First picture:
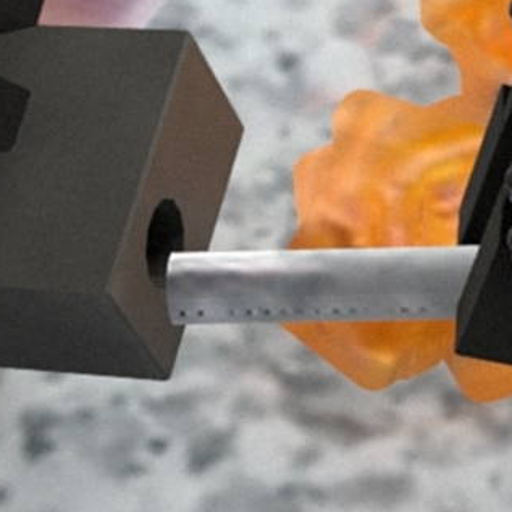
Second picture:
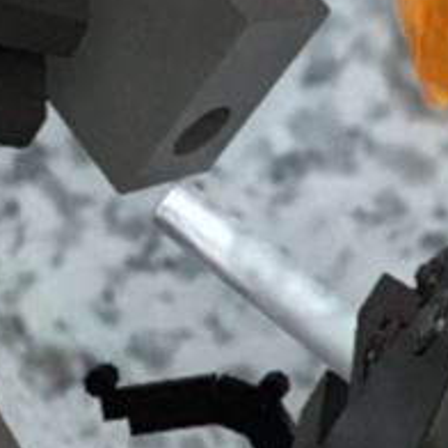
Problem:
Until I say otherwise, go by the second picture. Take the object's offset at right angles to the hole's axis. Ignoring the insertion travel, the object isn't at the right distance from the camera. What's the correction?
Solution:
Bring it closer to the camera.
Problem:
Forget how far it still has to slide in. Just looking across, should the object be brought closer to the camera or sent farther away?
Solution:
closer
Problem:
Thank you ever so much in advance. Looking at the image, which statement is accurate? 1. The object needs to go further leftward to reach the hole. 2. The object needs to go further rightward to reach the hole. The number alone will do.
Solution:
2
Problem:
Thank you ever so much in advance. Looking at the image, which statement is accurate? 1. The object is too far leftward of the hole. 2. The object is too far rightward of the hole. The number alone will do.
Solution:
1
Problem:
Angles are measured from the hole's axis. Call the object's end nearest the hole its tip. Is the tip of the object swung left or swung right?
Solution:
It's swung left.
